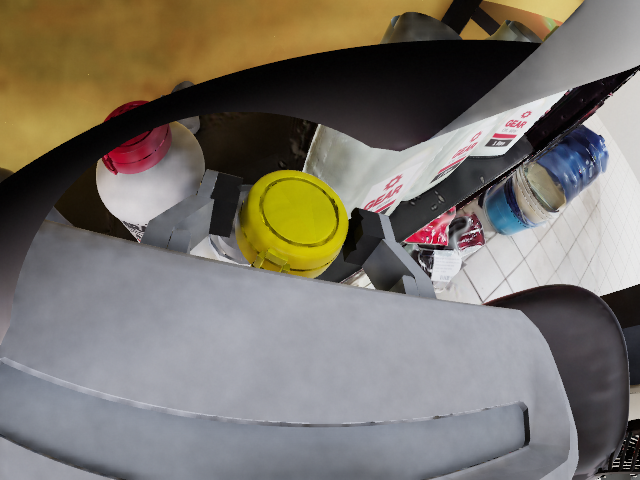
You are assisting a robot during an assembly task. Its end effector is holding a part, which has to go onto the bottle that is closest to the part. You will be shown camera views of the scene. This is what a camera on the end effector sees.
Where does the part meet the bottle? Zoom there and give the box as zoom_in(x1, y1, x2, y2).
zoom_in(140, 130, 390, 380)
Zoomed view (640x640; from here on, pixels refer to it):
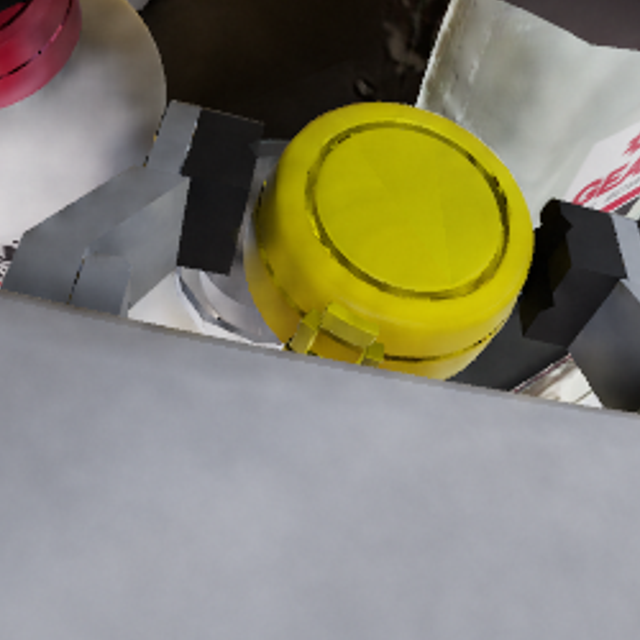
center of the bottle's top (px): (277, 230)
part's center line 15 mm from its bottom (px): (402, 220)
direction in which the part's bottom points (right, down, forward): [-0.36, 0.48, 0.80]
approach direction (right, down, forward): [-0.22, 0.34, 0.92]
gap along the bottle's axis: 14.3 mm
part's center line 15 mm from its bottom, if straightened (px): (386, 234)
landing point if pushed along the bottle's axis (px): (364, 298)
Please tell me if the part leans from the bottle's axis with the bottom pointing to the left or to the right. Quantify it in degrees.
left, 8.1°
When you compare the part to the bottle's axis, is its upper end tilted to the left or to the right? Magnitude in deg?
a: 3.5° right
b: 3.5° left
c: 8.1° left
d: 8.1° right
d
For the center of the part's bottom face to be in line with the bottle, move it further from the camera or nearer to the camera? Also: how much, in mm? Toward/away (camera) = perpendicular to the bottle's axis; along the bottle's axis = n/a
further, 10.4 mm
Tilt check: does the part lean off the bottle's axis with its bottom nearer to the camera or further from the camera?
nearer
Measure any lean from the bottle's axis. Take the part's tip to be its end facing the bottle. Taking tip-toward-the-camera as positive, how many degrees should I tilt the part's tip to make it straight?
-10.6 degrees
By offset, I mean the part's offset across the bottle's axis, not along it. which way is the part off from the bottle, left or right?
right
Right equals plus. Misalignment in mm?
17.5 mm
